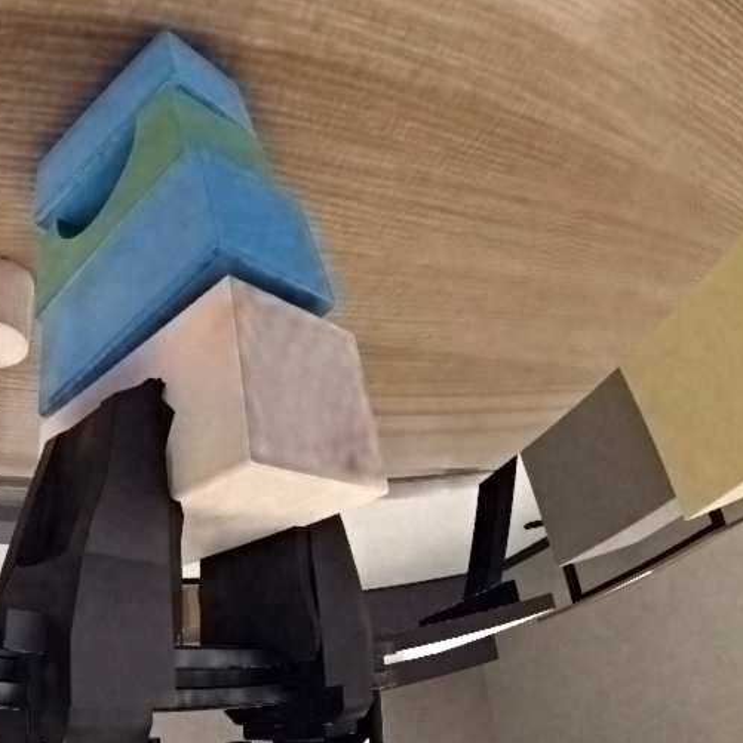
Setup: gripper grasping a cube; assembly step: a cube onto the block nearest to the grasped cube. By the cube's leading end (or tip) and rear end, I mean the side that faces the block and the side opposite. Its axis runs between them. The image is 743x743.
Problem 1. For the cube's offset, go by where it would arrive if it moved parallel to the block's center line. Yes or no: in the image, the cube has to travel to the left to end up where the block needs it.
Yes

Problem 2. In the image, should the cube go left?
Yes

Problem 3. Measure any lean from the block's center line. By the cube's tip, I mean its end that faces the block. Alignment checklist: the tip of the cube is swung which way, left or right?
right

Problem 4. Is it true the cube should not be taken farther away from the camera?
No

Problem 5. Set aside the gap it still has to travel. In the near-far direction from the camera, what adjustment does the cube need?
Move it farther from the camera.

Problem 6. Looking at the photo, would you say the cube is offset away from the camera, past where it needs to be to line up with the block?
No

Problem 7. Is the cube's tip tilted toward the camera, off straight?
Yes.
